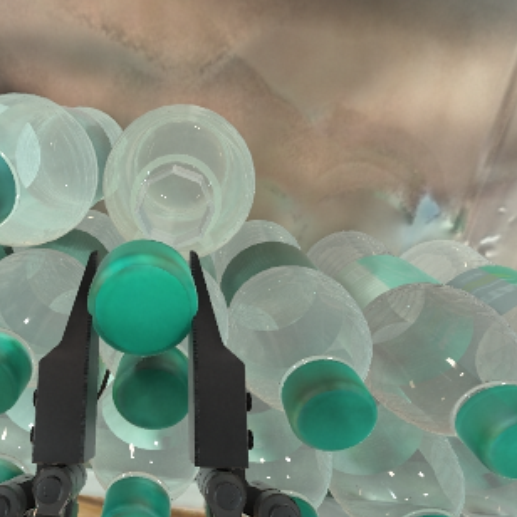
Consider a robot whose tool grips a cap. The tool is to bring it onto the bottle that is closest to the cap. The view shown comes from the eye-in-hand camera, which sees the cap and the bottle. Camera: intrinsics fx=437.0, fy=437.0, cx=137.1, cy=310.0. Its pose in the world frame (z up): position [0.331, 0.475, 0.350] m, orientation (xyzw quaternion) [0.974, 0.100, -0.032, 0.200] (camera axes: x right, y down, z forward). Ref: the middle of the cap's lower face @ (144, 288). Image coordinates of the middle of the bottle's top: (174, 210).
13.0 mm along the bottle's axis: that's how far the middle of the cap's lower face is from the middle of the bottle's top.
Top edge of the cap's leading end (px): (144, 238)
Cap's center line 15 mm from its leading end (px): (142, 306)
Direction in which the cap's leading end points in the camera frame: [0.04, -0.39, 0.92]
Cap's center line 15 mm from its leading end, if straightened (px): (139, 306)
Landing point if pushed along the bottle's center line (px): (147, 275)
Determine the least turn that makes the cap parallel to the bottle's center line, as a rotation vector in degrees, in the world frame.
[0, -3, 0]
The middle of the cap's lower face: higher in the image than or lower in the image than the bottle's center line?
Lower
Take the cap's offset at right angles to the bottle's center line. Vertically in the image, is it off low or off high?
Low
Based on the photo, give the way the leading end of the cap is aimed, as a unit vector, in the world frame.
[-0.06, -0.01, -1.00]
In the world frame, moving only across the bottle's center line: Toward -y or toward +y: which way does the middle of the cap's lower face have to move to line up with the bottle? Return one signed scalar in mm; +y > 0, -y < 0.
22.6
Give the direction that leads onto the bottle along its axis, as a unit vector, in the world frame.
[0.00, 0.00, -1.00]
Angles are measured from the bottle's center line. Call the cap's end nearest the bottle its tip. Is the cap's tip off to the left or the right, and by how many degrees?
The left, 3°
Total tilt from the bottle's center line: 3°
